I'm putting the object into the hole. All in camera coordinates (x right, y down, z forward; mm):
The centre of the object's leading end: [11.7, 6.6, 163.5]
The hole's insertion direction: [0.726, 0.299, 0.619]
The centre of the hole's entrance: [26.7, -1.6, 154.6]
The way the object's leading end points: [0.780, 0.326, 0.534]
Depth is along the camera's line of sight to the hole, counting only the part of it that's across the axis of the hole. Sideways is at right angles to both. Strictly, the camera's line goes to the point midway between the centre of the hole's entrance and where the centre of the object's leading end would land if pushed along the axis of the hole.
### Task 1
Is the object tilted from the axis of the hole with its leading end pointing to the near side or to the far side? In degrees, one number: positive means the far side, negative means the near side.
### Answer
-6
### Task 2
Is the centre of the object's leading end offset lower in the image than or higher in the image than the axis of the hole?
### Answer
lower
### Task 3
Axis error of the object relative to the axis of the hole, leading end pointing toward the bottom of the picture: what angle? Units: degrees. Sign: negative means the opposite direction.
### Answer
0
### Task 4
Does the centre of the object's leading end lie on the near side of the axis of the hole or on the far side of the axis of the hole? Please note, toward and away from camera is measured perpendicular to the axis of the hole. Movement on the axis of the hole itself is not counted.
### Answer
far side
